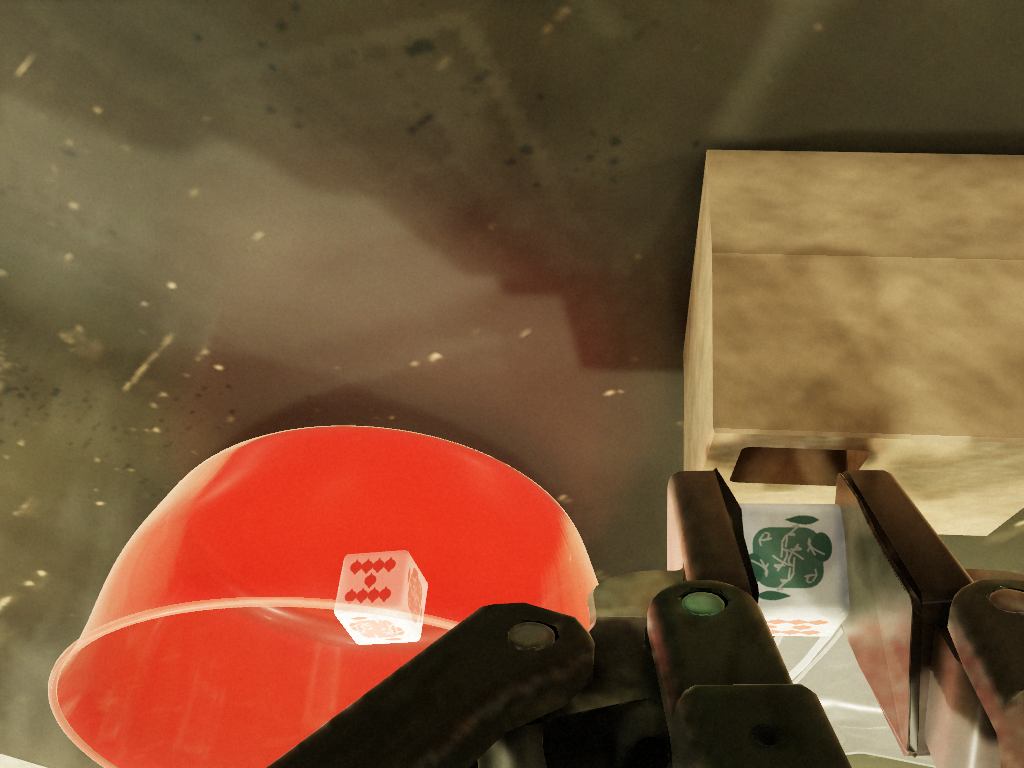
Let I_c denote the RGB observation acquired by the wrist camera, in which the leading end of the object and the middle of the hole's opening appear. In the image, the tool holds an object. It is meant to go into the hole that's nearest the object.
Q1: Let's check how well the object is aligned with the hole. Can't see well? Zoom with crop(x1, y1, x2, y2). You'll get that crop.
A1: crop(650, 370, 980, 700)
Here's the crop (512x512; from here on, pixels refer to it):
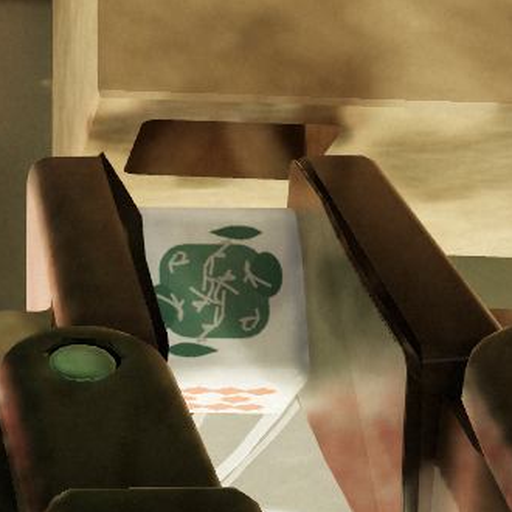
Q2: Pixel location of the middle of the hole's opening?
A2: [228, 151]
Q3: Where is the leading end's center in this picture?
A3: [199, 227]
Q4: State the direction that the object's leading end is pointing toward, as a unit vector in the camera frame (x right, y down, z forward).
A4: [0.03, -0.93, 0.37]
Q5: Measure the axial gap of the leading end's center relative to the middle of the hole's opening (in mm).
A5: 6.6
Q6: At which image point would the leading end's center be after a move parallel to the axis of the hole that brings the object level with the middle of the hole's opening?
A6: [197, 159]
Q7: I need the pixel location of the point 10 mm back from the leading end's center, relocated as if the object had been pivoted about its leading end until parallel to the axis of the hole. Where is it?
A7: [201, 334]
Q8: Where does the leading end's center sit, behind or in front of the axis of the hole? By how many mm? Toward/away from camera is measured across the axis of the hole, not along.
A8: 2.5 mm behind
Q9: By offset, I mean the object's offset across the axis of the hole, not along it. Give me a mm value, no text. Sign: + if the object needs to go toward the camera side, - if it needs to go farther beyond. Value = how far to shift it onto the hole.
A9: 2.5
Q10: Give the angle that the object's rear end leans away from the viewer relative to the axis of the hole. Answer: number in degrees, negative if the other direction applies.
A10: -0.7
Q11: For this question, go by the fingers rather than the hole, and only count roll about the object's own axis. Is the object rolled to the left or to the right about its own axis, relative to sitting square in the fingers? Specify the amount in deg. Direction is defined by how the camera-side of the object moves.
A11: 3.7° left
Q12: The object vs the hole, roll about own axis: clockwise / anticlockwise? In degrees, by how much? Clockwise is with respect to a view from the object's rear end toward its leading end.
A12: 2.3° anticlockwise
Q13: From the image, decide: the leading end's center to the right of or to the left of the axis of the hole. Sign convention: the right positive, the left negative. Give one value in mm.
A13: -2.8
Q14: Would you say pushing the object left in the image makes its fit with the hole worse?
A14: Yes
